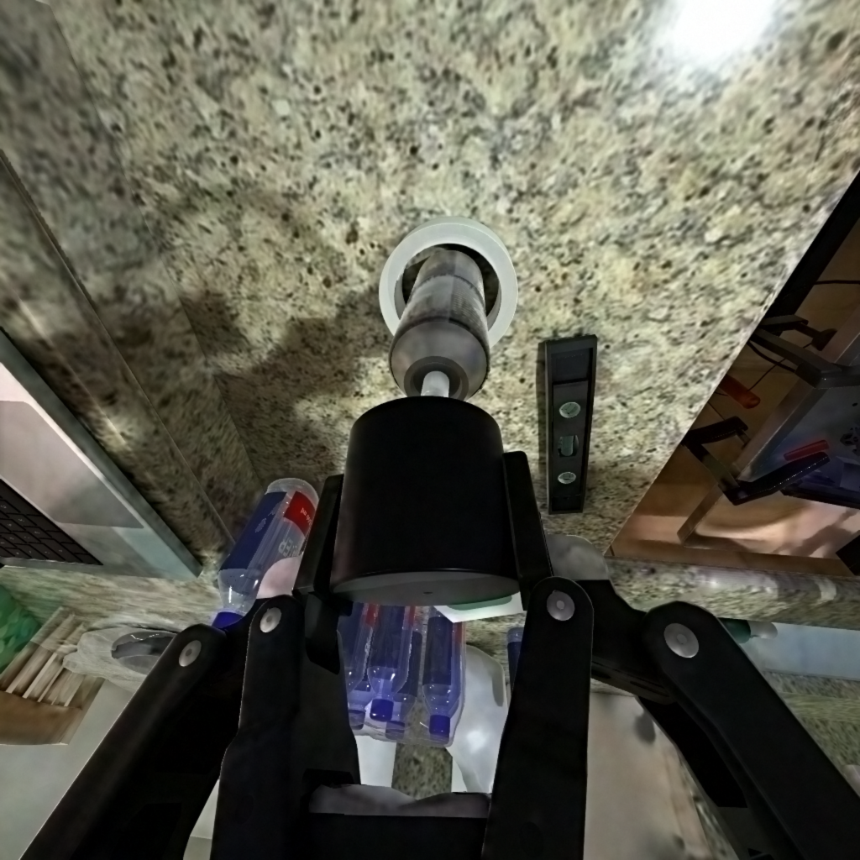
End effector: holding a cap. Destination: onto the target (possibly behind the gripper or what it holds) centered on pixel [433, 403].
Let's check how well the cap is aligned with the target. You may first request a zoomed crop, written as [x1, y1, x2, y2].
[320, 370, 550, 600]
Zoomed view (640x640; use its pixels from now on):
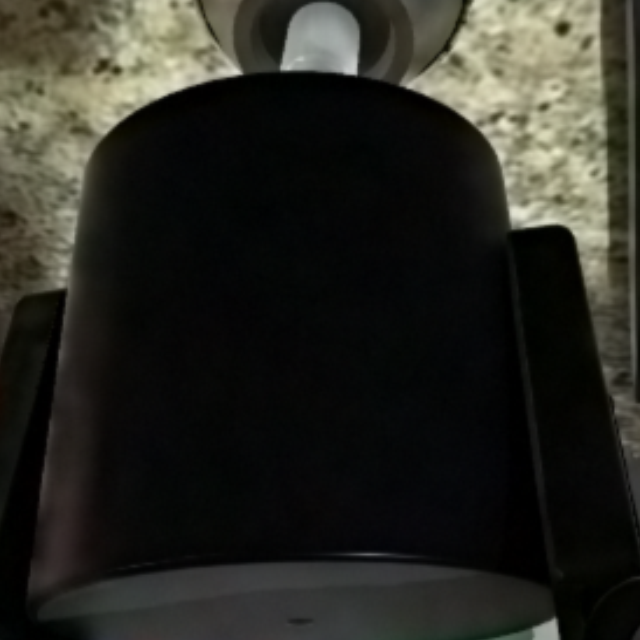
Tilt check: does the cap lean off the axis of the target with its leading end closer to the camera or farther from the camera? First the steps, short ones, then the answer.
Leading end at (293, 204)
30 mm back along its center line: (298, 444)
If it were straight, that would be at (264, 406)
The difference has a component of 43.5 px farther from the camera
At about 5.76 px/mm, that's 43.5 / 5.76 = 7.6 mm
Its tail end leans asin(7.6 / 30) = 15° that way, so its leading end points closer to the camera
Answer: closer
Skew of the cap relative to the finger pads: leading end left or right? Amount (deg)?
left, 1°
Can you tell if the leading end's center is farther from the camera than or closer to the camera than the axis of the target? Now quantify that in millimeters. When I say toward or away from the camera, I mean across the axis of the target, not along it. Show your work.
Leading end at (293, 204), target at (315, 91)
Gap along the axis ≈ 32.1 mm
Pushed straight on, it lands at (314, 60)
Its miss has a component of 31.3 px closer to the camera
Scale that way ≈ 5.47 px/mm
Offset = 31.3 / 5.47 = 5.7 mm
Answer: closer, 5.7 mm
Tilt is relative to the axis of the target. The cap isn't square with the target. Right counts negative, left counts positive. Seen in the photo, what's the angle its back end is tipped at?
-8°
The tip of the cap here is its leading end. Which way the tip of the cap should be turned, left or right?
It should be turned to the right.
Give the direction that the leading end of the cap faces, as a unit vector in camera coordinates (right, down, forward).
[-0.02, -0.82, 0.57]
